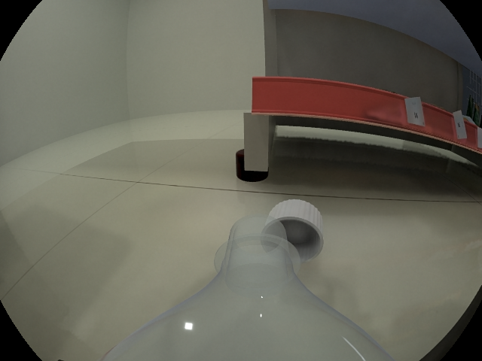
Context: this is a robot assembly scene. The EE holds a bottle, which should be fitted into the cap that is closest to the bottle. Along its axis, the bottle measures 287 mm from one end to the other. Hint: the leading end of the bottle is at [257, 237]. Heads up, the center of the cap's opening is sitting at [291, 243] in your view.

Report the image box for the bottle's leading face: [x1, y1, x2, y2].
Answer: [229, 213, 286, 256]

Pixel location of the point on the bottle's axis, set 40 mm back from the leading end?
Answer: [254, 321]

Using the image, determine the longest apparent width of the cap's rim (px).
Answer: 58 px

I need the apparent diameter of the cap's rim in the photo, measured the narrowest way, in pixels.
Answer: 43 px

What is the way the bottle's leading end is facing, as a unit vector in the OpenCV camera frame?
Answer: [0.09, -0.40, 0.91]

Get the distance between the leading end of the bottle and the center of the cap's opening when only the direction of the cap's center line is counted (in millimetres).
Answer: 4.9 mm

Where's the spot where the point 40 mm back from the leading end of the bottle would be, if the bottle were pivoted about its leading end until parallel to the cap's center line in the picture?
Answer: [219, 316]

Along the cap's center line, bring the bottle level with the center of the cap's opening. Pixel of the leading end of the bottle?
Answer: [260, 230]

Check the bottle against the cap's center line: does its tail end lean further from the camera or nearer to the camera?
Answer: Nearer

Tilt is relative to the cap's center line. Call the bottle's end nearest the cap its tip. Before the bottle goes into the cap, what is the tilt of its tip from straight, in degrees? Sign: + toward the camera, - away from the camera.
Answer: -3°

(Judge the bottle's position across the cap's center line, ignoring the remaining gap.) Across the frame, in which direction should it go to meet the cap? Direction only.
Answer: right

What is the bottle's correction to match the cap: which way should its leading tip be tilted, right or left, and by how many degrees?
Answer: Right, 15 degrees

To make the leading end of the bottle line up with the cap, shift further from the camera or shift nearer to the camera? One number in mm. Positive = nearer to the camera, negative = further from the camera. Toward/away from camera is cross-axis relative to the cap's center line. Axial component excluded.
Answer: -2.4

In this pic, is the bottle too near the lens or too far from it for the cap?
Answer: Too near
